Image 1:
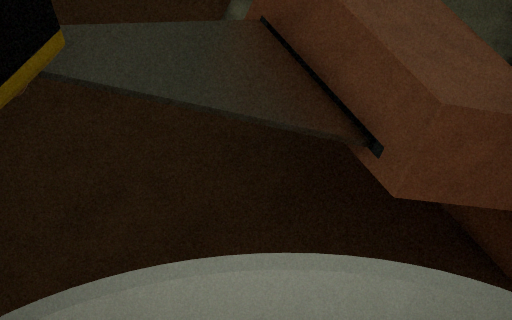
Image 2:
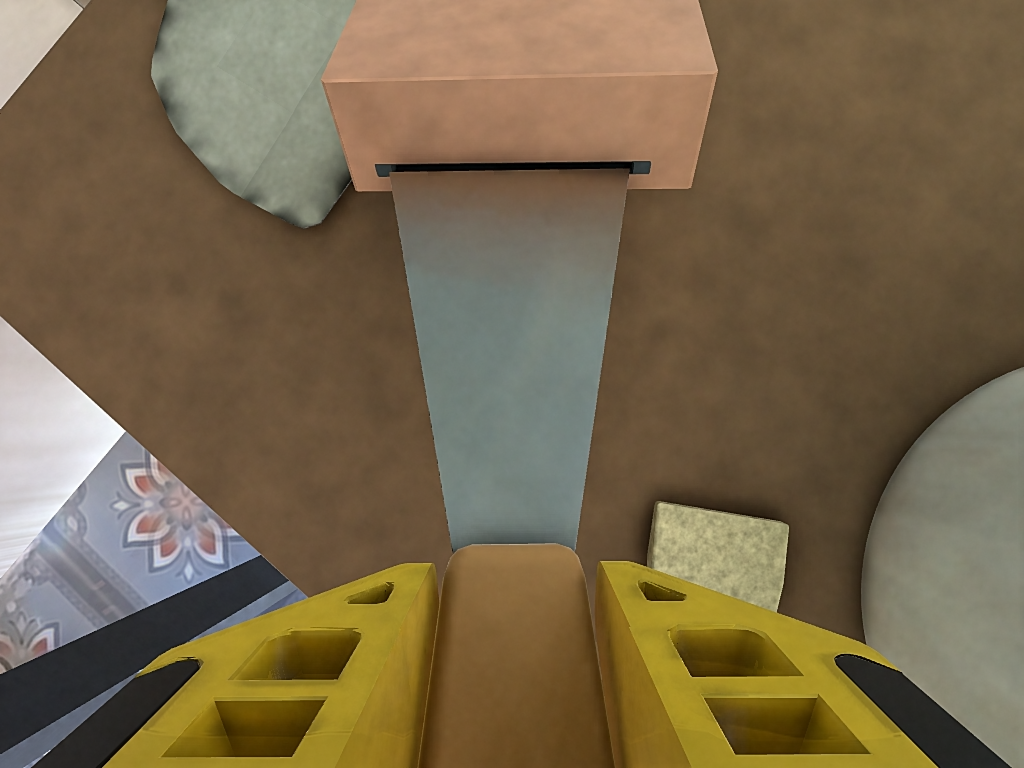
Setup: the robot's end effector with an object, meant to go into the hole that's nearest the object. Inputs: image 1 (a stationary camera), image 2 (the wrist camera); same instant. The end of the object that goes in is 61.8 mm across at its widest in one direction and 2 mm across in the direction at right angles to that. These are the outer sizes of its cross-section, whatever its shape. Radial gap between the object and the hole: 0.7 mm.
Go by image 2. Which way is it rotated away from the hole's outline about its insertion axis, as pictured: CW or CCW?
CW
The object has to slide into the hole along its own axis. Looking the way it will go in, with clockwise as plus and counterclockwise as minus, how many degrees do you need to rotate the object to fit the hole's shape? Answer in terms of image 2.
-2°
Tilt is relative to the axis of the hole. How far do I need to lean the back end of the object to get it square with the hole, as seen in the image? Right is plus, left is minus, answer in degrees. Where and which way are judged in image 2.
-4°
